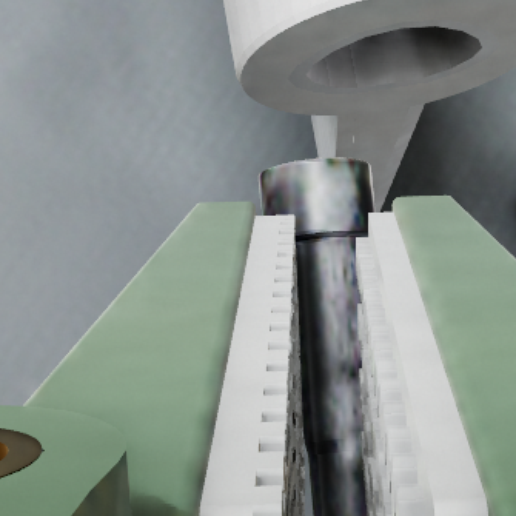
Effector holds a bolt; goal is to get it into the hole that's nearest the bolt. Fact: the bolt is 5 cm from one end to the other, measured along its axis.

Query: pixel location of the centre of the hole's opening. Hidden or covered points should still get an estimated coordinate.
[395, 57]
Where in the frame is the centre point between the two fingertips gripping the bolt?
[329, 355]
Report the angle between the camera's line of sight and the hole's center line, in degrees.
69.3
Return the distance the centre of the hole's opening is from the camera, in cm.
13.2 cm
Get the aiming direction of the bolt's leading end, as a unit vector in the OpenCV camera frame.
[-0.10, -0.99, 0.06]
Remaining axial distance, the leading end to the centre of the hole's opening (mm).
7.9 mm
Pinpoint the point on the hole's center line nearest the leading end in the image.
[412, 148]
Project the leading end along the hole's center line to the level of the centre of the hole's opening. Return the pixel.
[298, 73]
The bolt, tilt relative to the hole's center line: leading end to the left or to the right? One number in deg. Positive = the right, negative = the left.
+4.7
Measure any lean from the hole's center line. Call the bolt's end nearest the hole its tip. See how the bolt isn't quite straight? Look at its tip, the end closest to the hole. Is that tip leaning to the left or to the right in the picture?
Right
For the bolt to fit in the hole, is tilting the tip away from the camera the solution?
Yes
